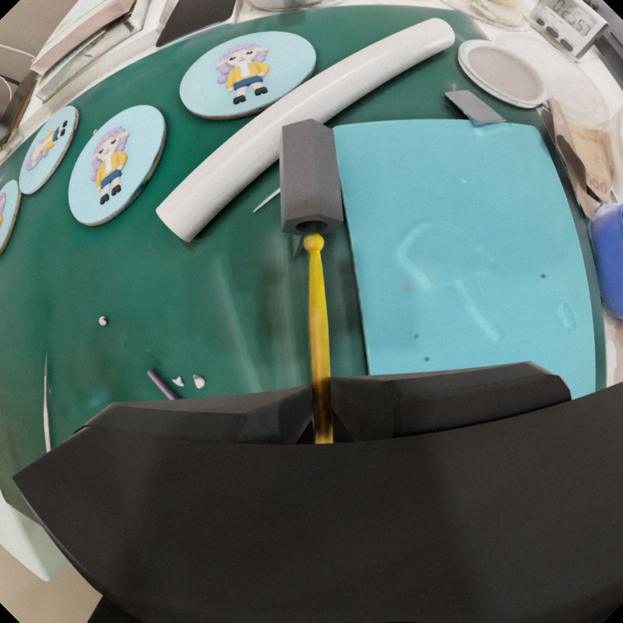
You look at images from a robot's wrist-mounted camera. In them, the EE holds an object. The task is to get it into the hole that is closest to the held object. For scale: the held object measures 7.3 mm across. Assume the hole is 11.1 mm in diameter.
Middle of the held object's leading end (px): (312, 232)
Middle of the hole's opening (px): (311, 226)
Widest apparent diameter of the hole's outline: 32 px
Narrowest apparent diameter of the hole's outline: 12 px
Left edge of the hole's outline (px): (295, 227)
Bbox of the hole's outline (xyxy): [295, 220, 327, 232]
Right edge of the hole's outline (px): (328, 225)
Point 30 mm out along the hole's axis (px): (317, 315)
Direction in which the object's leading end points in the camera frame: [-0.06, -1.00, 0.03]
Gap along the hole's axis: 1.6 mm
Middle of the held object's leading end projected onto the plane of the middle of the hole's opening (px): (312, 228)
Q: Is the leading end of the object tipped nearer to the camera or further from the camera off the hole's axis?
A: Nearer
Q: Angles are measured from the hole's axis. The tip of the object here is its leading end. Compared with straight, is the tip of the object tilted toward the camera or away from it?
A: The tip is tilted 3° toward the camera.
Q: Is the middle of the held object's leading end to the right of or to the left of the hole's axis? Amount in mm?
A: 0.2 mm right
